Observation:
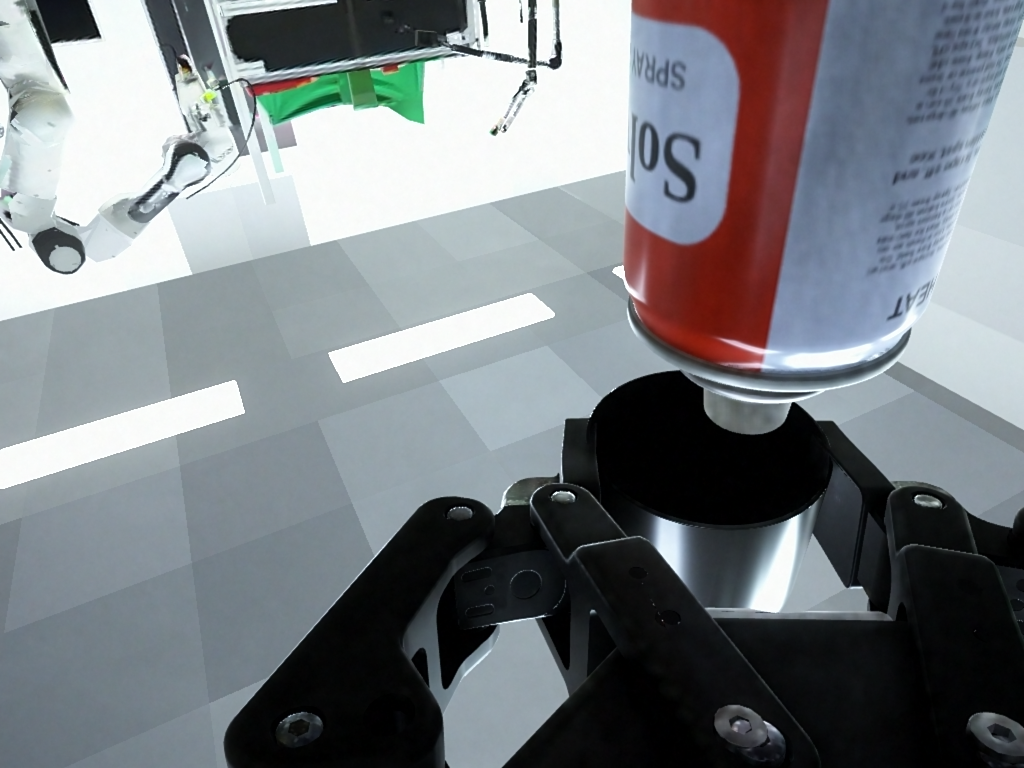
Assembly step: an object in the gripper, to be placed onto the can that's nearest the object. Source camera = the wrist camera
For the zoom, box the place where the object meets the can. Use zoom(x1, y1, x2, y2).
zoom(520, 270, 900, 650)
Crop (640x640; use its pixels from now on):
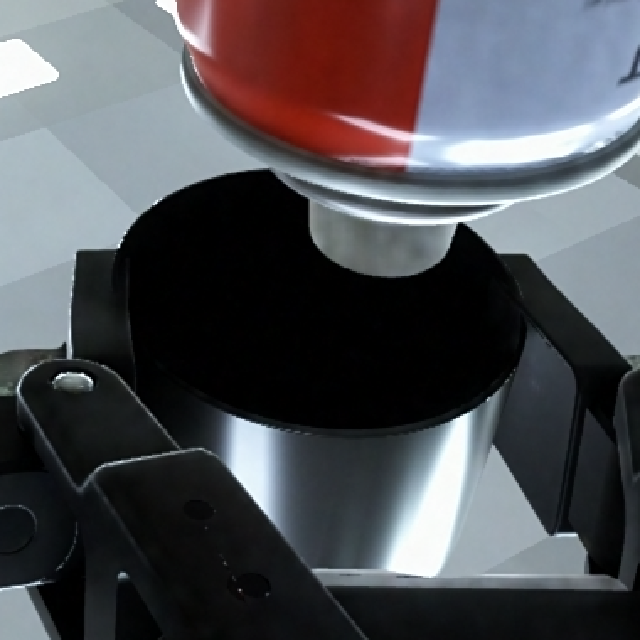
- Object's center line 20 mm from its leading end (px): [295, 388]
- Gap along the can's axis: 8.8 mm
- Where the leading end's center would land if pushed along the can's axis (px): [318, 229]
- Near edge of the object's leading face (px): [285, 427]
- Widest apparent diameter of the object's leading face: 420 px
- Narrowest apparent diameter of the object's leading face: 261 px
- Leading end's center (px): [311, 282]
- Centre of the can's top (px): [378, 237]
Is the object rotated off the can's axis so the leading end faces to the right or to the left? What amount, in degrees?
1° right
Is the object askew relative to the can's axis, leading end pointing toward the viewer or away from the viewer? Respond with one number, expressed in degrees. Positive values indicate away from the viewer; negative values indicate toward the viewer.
0
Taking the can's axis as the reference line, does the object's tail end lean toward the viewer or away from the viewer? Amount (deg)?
0°
